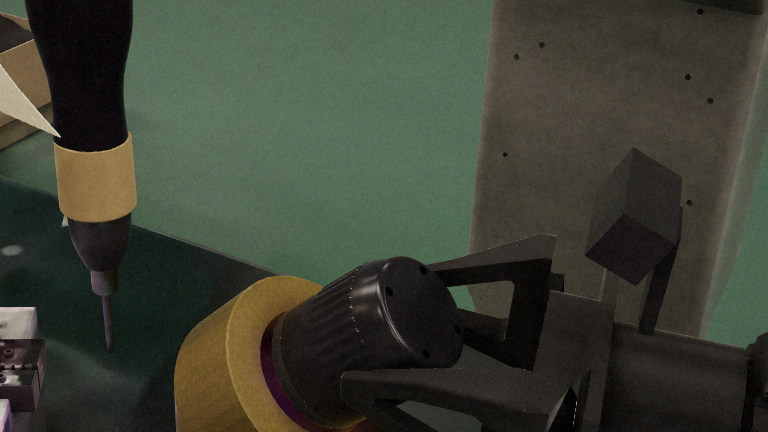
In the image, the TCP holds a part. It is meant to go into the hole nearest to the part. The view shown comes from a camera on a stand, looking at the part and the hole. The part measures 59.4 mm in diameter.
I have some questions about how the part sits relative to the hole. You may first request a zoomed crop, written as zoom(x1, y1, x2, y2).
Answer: zoom(240, 182, 490, 432)
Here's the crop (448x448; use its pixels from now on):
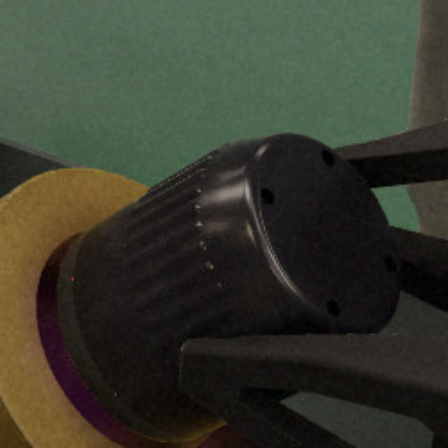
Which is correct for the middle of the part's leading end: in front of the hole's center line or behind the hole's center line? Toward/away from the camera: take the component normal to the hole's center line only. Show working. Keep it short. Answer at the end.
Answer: Leading end at (141, 333), hole at (134, 340)
Gap along the axis ≈ 2.2 mm
Pushed straight in, it lands at (136, 336)
Its miss has a component of 3.4 px away from the viewer
Scale that way ≈ 2.78 px/mm
Offset = 3.4 / 2.78 = 1.2 mm
Answer: Behind
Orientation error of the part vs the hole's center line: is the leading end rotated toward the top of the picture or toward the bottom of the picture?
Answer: Up
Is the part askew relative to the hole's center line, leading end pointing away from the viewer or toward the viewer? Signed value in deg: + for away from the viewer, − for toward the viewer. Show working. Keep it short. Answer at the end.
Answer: If it were straight, the part would be seen about 47° from end-on
It's seen about 50° from end-on
Its rear end leans 50 - 47 = 3° away from the viewer, so its leading end points toward the viewer
Answer: -3
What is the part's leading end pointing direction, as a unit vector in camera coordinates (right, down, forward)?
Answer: [-0.71, 0.44, 0.56]
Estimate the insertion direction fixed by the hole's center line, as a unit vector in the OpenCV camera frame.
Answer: [-0.66, 0.47, 0.59]
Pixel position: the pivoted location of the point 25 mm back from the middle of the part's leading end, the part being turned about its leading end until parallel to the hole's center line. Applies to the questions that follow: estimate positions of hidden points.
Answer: (207, 292)
